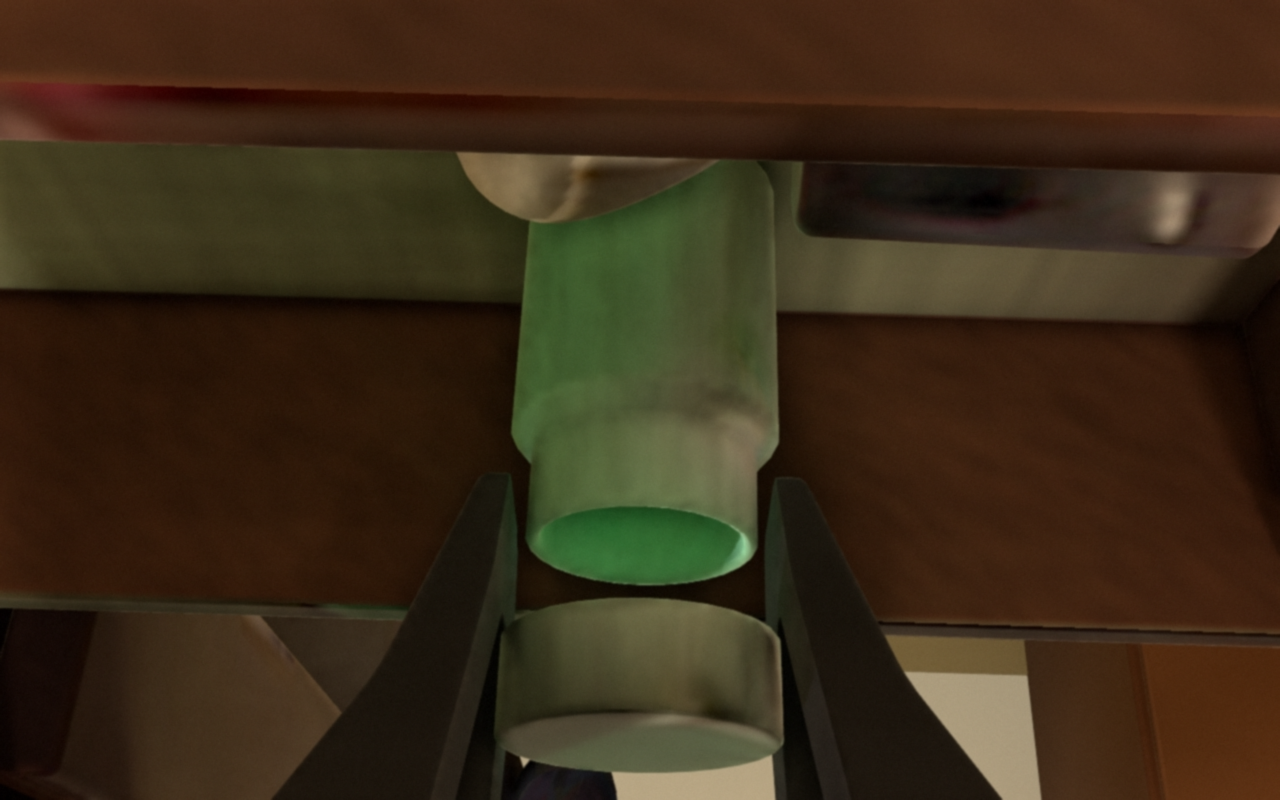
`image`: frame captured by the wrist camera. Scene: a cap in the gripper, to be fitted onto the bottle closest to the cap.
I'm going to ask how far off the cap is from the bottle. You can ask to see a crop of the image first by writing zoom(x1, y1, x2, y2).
zoom(430, 380, 850, 800)
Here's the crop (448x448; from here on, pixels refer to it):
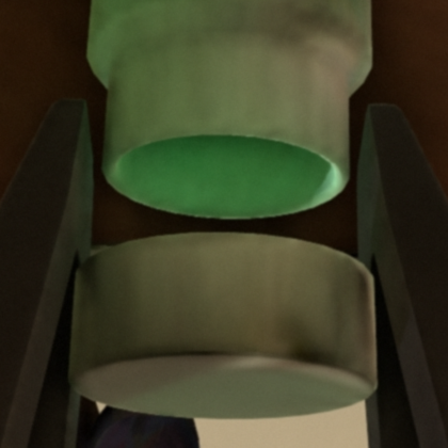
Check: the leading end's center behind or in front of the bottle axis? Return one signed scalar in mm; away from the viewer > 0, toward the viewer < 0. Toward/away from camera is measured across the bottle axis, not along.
2.9
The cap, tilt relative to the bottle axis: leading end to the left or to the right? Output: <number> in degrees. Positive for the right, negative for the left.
-0.7
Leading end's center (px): [224, 278]
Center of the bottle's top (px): [225, 179]
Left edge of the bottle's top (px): [100, 175]
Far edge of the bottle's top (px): [224, 220]
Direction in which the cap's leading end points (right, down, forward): [0.02, -0.89, 0.46]
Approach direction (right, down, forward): [0.03, -0.89, 0.46]
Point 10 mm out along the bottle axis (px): [222, 275]
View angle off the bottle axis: 69.0 degrees
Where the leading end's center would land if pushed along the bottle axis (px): [227, 189]
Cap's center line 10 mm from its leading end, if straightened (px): [221, 379]
